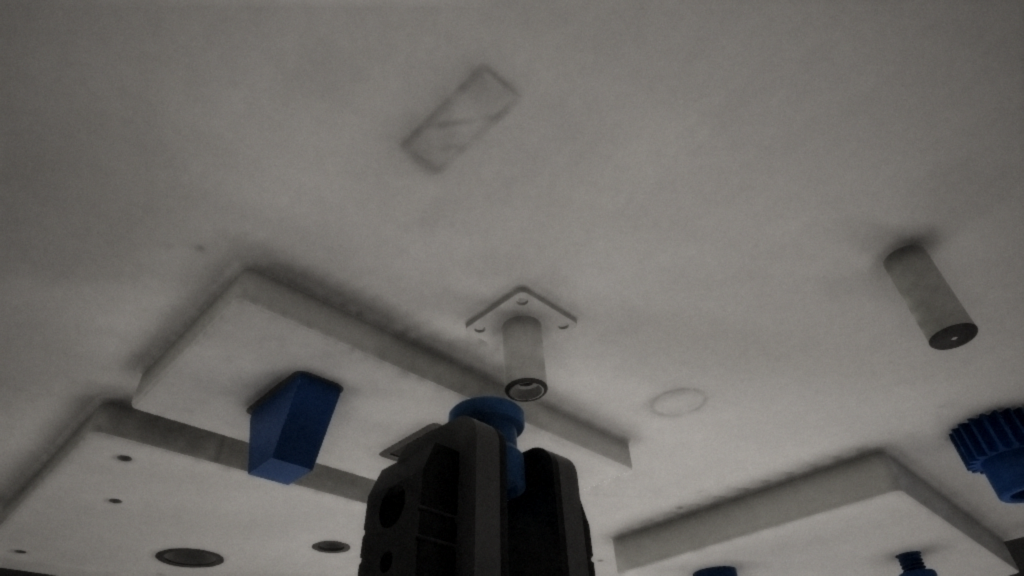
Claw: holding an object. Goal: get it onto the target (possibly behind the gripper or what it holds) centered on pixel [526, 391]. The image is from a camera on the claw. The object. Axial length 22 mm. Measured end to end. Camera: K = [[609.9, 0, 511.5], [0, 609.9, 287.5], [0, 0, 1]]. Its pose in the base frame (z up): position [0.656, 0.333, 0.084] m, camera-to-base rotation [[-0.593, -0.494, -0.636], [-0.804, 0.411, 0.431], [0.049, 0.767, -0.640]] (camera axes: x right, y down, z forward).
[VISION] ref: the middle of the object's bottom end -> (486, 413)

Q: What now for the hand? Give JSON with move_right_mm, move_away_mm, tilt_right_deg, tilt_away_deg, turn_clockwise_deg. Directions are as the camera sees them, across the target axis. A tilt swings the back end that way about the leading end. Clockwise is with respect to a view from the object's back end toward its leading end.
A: {"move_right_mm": 7.9, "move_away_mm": -1.1, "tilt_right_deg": 0, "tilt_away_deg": 0, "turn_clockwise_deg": 0}
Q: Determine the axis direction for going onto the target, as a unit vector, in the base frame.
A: [0.00, 0.00, -1.00]
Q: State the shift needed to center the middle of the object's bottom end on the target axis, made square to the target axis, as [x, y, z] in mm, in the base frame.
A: [-3.7, -7.1, 0.0]
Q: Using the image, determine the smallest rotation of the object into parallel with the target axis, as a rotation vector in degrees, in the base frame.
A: [0, 0, 0]
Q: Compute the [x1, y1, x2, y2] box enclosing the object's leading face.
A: [448, 394, 523, 431]
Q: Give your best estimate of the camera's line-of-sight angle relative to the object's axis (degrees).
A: 62°
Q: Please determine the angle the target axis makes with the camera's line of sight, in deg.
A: 60°
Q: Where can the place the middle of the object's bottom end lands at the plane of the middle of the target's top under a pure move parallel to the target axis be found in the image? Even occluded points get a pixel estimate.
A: (486, 396)
